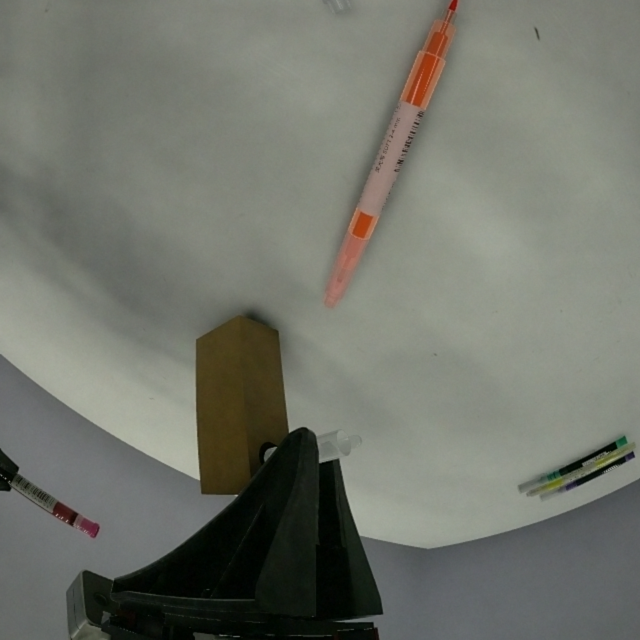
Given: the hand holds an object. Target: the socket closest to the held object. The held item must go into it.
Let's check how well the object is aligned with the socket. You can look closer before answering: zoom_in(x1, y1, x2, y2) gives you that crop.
zoom_in(240, 390, 390, 540)
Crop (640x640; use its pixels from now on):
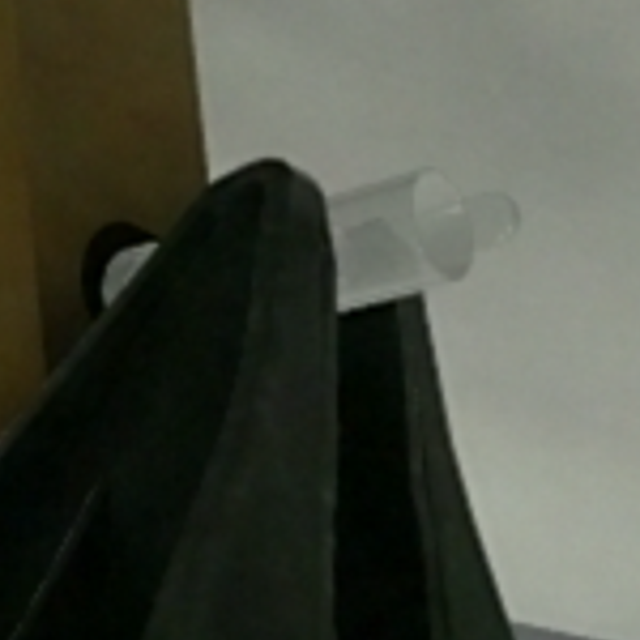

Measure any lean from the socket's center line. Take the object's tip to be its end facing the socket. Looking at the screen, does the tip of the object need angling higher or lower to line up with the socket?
Higher

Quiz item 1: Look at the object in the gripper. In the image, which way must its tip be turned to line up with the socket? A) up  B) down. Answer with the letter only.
A

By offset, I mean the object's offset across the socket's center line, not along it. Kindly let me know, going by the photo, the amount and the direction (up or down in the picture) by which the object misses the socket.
Down, 2 mm

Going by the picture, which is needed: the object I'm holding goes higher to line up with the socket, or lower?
higher

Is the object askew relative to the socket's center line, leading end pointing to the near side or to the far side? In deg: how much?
Near side, 3°
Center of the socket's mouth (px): (140, 284)
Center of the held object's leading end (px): (149, 300)
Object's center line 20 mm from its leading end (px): (291, 266)
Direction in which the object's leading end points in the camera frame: [-0.82, 0.41, 0.41]

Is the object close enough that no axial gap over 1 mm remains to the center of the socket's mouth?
Yes
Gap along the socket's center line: 1 mm
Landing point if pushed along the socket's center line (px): (144, 300)
